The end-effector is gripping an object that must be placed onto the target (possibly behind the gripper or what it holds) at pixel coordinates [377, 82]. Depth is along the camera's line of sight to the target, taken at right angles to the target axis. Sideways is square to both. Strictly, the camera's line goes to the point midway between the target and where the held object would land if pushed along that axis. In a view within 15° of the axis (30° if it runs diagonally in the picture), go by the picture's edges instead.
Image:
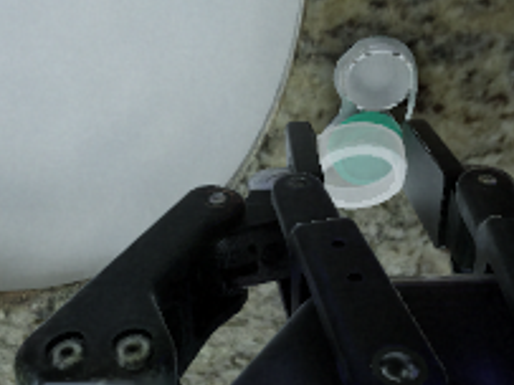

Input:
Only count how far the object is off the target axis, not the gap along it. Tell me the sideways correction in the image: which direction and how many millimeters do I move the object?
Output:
Right, 16 mm
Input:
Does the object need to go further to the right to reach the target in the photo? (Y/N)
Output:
Y
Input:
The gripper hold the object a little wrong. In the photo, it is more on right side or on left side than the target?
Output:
Left side
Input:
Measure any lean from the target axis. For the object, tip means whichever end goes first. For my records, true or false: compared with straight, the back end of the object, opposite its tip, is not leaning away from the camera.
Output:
False
